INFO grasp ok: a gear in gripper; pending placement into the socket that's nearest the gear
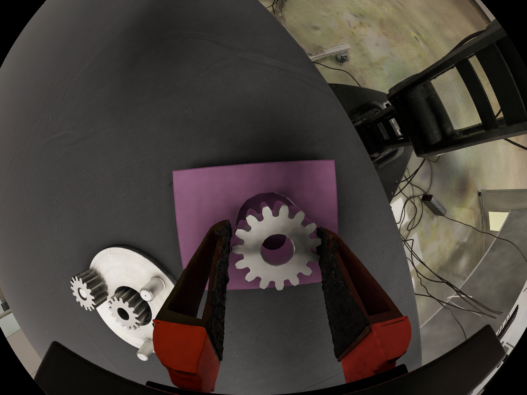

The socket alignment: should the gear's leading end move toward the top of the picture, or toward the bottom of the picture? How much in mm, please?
2 mm up
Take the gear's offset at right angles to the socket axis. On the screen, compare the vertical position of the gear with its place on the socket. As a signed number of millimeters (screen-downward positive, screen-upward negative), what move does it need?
-2 mm
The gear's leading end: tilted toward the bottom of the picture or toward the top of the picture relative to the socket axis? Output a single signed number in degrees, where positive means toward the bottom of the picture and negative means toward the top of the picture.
-1
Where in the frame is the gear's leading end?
[272, 237]
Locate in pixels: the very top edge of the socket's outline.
[269, 192]
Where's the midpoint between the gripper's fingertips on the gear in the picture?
[274, 235]
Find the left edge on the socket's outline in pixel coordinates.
[233, 227]
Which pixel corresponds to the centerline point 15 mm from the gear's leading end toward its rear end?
[275, 244]
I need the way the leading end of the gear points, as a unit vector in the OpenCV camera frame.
[-0.05, -0.05, 1.00]
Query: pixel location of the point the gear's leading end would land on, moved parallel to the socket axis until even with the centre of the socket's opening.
[270, 230]
